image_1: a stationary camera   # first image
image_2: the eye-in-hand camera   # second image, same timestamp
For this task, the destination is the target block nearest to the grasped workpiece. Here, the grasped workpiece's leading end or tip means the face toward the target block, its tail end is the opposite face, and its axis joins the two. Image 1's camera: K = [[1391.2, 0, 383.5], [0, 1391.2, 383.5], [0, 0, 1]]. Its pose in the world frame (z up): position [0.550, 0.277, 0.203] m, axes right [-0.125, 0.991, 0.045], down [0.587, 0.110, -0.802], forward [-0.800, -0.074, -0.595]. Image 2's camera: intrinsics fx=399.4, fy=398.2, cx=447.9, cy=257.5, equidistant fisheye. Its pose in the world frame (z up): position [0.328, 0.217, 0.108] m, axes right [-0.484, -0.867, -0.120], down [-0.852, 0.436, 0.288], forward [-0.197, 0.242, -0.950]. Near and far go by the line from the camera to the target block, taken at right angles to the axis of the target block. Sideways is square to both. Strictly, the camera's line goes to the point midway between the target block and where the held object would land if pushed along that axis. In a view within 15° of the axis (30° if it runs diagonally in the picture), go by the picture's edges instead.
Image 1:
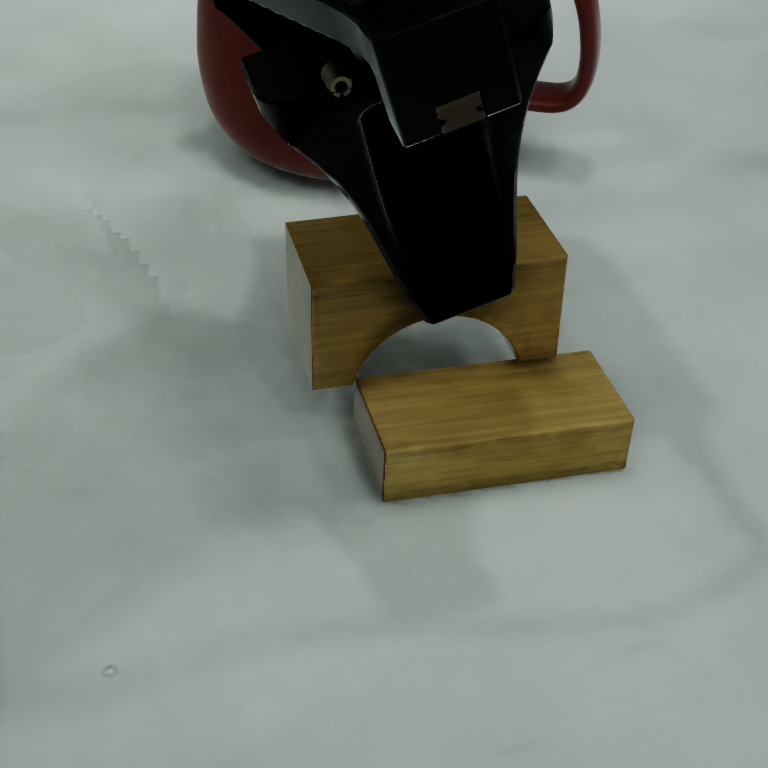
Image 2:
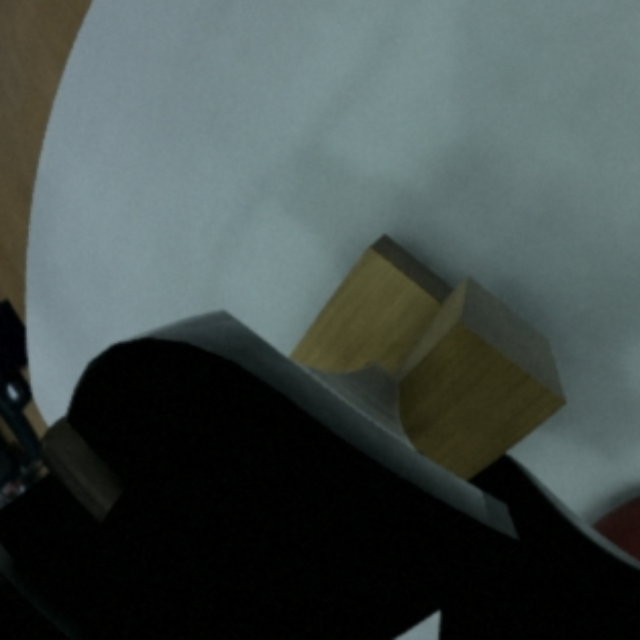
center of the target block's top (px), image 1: x=493, y=397
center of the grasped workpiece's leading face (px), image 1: x=420, y=339
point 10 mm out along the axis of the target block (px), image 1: x=497, y=361
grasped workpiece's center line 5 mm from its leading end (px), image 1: x=420, y=321
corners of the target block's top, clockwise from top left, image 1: x=353, y=376, x=591, y=347, x=637, y=419, x=384, y=453
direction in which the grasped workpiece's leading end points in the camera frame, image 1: [-0.02, 0.80, 0.60]
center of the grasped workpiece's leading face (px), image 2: x=440, y=380
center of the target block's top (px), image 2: x=352, y=350
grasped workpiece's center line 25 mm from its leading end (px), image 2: x=427, y=439
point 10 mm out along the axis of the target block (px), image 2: x=340, y=368
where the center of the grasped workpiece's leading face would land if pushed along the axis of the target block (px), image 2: x=440, y=378
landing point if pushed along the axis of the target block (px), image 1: x=420, y=342

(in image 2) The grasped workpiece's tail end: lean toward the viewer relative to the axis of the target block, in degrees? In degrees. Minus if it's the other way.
1.3

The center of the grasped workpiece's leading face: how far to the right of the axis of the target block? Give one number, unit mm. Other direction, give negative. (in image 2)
26.2

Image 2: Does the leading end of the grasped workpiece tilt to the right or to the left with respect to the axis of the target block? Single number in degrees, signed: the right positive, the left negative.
-0.6

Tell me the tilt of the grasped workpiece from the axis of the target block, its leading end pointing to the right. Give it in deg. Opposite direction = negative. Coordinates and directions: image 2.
-0.6
